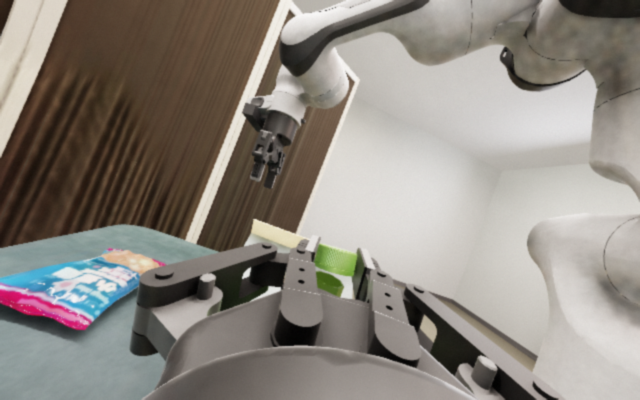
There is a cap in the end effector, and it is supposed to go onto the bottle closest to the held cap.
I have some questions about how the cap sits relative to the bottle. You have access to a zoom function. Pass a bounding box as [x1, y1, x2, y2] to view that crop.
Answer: [290, 220, 390, 320]
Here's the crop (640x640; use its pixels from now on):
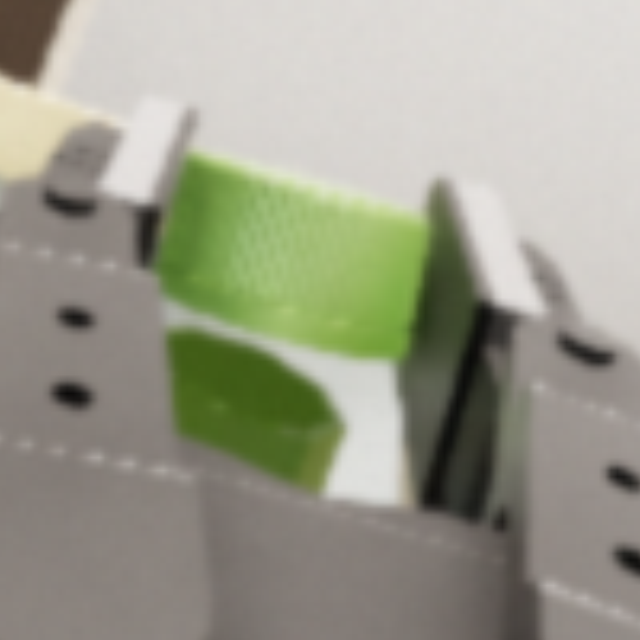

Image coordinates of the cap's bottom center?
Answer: (275, 318)

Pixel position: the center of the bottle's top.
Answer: (245, 377)

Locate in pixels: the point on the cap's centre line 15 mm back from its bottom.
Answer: (307, 188)

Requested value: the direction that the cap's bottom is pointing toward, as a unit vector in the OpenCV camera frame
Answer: [-0.26, 0.95, -0.17]

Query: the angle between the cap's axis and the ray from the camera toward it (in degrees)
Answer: 82.2°

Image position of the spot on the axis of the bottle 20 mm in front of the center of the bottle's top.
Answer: (309, 213)

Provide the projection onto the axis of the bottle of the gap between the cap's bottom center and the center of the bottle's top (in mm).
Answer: 7.1 mm

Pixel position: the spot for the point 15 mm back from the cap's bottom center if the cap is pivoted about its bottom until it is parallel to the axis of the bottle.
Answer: (323, 196)

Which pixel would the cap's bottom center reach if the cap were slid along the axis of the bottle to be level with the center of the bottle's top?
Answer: (253, 375)

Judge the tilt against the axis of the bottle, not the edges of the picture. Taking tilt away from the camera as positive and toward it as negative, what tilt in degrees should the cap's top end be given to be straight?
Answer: -8.2°

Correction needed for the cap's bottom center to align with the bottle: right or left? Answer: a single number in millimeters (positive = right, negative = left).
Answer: -0.7

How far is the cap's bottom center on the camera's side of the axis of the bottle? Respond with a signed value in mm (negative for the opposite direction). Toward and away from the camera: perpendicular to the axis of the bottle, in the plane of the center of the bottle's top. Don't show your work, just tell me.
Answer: -1.7

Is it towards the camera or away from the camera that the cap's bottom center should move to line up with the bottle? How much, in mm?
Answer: Towards, 1.7 mm
